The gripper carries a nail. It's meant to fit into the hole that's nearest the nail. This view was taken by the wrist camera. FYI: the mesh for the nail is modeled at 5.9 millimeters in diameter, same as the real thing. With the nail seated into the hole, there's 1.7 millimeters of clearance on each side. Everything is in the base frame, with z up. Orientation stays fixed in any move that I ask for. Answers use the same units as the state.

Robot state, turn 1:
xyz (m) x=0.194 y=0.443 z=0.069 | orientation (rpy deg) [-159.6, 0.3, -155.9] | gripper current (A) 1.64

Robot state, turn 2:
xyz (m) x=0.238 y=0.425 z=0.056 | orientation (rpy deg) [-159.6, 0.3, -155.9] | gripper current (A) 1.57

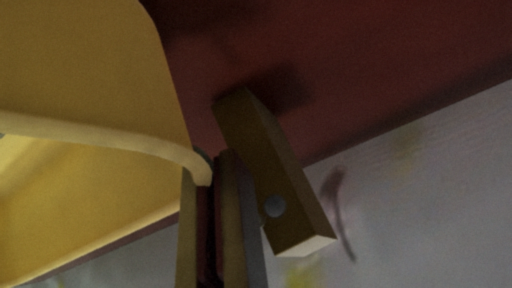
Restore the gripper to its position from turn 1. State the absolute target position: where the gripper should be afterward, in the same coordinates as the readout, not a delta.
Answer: x=0.194 y=0.443 z=0.069
